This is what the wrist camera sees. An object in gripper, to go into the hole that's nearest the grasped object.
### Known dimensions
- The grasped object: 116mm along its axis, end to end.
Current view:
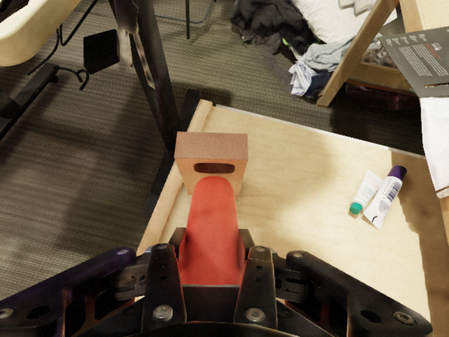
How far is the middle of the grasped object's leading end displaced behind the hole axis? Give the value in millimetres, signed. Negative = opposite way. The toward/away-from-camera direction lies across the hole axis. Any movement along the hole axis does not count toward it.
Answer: +9.5
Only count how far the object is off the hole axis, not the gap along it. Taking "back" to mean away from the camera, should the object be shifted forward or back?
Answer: forward
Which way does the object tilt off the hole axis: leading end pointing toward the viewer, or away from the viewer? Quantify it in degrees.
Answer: Away, 13°
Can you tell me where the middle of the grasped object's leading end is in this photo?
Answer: (213,179)
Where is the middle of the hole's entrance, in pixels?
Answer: (214,168)
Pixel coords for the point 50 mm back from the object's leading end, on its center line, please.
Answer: (212,234)
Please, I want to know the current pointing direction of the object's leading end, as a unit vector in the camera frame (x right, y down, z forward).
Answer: [0.00, -0.79, 0.61]
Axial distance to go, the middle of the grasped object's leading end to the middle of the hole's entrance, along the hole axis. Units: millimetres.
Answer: 6.4 mm
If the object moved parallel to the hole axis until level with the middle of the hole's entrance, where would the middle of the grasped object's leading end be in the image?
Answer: (214,173)
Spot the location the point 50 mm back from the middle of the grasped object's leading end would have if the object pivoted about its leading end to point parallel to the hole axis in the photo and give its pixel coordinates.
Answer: (211,238)
